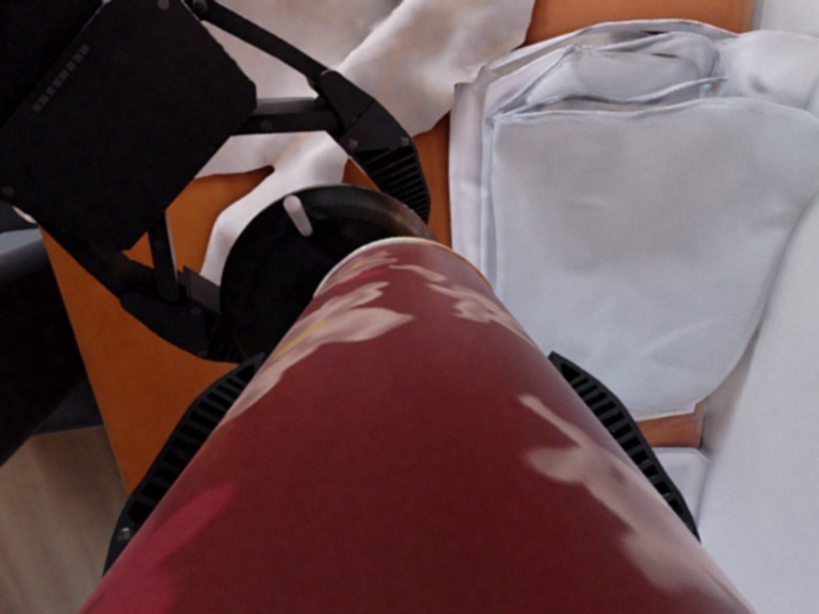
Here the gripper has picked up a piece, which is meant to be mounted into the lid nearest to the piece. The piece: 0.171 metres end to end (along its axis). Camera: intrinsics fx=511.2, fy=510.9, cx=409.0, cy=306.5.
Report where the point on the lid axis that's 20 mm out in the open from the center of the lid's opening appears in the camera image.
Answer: (343, 329)

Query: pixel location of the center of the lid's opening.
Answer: (342, 310)

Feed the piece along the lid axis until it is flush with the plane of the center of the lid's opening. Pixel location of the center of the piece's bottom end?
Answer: (398, 309)

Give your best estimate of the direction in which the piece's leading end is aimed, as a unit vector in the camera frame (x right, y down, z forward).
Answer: [-0.02, -0.33, 0.94]

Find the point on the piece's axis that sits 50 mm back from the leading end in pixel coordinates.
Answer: (406, 395)

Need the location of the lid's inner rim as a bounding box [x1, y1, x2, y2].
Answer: [247, 219, 432, 391]

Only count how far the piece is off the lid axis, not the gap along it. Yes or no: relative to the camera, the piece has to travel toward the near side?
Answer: Yes

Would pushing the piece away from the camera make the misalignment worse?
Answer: Yes

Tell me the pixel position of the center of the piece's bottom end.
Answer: (404, 325)

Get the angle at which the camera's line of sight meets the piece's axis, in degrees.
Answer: 22°

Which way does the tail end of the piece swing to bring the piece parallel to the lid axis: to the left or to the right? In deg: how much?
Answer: Right, 7°

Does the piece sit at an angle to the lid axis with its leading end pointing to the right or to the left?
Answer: Right
